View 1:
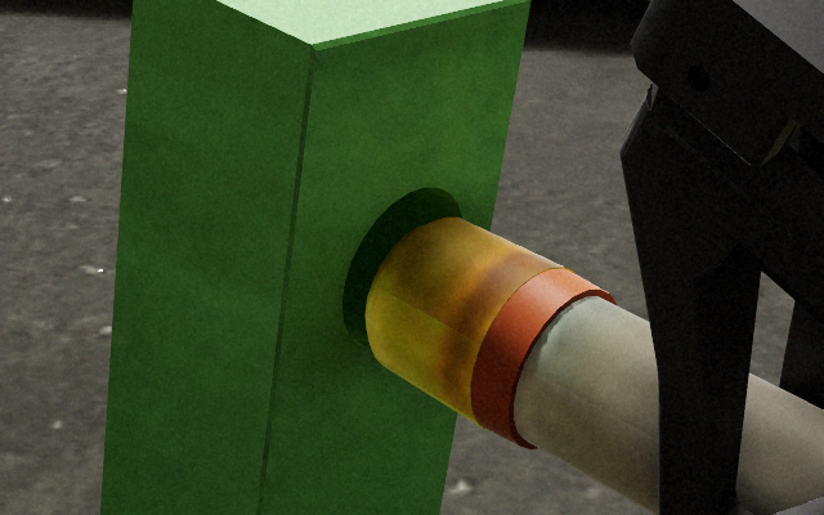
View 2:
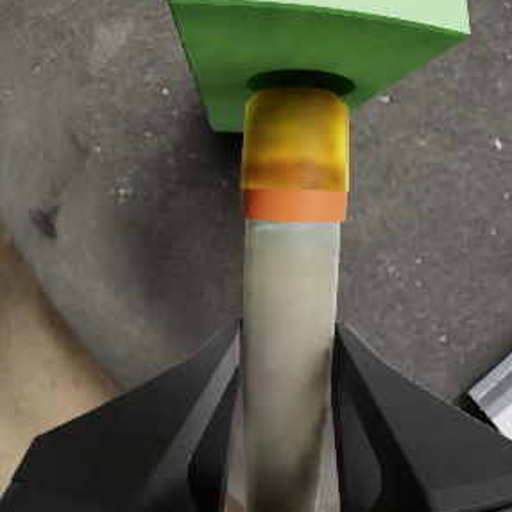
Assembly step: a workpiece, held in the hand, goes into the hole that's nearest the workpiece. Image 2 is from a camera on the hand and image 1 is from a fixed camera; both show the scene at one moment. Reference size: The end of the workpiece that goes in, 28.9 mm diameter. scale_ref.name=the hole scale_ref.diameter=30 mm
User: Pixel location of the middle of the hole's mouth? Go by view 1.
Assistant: (404, 269)
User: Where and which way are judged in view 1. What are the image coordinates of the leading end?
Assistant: (413, 287)
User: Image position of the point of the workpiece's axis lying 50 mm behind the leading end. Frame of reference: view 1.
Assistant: (653, 417)
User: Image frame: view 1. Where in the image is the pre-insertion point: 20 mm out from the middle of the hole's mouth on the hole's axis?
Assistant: (493, 318)
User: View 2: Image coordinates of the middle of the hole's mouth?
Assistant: (300, 86)
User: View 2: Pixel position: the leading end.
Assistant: (297, 98)
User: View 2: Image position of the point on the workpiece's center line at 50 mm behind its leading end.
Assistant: (290, 280)
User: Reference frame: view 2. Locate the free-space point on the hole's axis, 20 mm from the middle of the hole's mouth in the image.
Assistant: (298, 159)
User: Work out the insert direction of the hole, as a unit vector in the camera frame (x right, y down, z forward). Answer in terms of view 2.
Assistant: [0.03, -1.00, 0.00]
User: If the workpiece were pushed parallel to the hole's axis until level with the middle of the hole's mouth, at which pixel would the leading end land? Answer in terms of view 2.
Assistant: (297, 88)
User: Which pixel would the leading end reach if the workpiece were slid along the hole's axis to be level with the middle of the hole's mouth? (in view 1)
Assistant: (401, 280)
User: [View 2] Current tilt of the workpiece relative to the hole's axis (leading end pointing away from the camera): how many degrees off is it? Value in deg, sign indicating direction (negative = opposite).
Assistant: 0.7
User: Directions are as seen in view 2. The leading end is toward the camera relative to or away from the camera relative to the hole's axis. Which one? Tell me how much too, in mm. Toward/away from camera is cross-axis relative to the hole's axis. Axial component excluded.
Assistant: Away, 1.9 mm
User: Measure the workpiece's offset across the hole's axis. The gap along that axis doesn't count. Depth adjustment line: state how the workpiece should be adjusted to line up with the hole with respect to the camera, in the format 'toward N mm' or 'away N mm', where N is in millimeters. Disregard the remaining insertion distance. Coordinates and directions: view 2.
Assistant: toward 1.9 mm
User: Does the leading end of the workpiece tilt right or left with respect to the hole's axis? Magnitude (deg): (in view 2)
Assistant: Right, 0.2°
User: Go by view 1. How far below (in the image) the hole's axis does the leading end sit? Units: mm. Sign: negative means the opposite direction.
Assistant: 1.9
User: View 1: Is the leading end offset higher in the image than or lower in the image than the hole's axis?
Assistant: Lower
